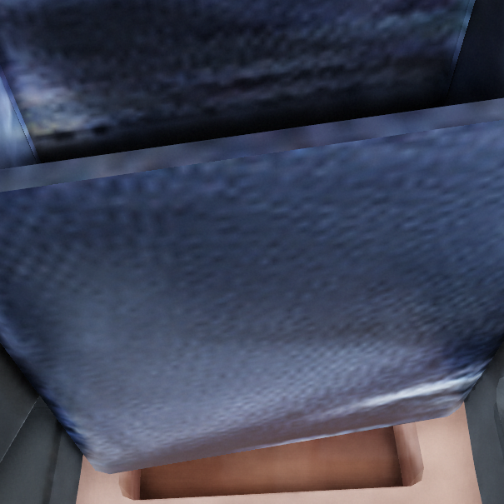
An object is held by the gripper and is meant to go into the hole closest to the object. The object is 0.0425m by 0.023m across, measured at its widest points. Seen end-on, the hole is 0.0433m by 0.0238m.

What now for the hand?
Tilt the object's tail end 3 degrees closer to the camera, pivoting on its leading end. Roll it 7 degrees clockwise, as seen from its tail end. Then push it straight in.
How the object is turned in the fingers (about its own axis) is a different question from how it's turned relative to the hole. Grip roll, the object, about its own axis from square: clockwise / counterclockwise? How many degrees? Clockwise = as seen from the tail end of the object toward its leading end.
9 degrees counterclockwise
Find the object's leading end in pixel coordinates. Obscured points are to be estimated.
[262, 351]
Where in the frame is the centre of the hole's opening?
[265, 407]
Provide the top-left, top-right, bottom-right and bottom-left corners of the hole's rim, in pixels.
[126, 339], [396, 323], [427, 485], [117, 501]
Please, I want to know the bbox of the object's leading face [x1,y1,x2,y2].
[87, 247, 464, 480]
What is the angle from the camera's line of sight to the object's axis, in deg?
24
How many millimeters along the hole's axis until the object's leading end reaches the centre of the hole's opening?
22 mm
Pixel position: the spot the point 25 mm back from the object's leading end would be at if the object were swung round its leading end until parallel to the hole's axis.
[258, 254]
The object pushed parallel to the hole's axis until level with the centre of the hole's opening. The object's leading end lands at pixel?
[265, 404]
